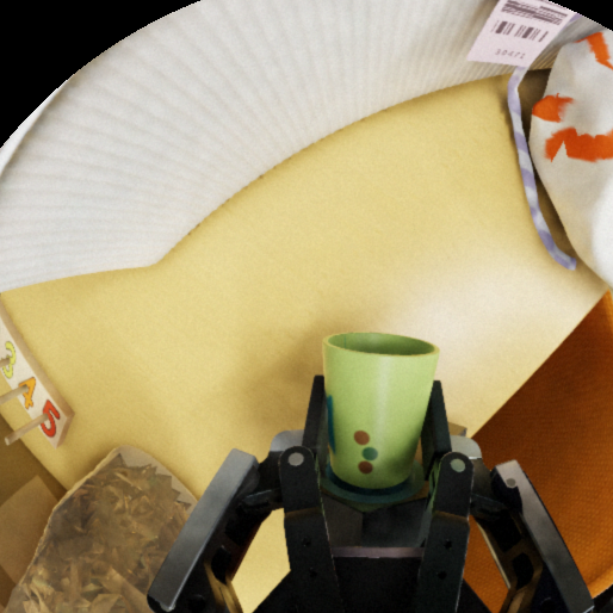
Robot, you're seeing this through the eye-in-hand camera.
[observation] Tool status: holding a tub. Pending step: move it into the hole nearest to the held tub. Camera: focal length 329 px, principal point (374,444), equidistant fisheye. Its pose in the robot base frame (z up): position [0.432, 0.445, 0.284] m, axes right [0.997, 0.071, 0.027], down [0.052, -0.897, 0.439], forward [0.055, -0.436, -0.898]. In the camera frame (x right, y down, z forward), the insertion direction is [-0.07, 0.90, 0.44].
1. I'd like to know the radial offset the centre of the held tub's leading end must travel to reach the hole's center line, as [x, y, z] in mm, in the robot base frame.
[0.0, 0.0, -2.0]

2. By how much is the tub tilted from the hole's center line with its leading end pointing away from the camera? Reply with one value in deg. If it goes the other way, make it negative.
3

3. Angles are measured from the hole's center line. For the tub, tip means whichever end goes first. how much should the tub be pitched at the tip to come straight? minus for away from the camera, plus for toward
+3°

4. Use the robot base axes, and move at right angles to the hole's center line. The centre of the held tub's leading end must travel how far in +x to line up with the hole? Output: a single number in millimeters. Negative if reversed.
0

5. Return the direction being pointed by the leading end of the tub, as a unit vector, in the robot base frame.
[0.00, -1.00, -0.05]

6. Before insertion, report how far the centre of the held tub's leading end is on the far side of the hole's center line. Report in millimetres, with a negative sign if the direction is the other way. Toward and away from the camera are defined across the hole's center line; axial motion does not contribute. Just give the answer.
-2

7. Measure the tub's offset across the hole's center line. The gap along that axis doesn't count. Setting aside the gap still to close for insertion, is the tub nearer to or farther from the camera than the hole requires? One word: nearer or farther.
nearer

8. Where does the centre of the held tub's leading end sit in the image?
(371,465)

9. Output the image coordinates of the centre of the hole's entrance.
(370,470)

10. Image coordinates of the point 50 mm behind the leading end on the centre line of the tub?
(380,355)

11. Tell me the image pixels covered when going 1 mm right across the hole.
2.2

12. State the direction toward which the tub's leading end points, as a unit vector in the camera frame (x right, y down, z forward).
[-0.07, 0.87, 0.48]

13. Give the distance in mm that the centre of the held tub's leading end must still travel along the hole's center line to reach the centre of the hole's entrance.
3 mm

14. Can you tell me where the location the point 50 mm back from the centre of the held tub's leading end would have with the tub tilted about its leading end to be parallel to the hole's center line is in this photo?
(379,354)

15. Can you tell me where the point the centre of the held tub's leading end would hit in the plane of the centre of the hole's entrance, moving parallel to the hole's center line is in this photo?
(370,472)

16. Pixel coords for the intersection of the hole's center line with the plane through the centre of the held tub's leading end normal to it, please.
(371,463)
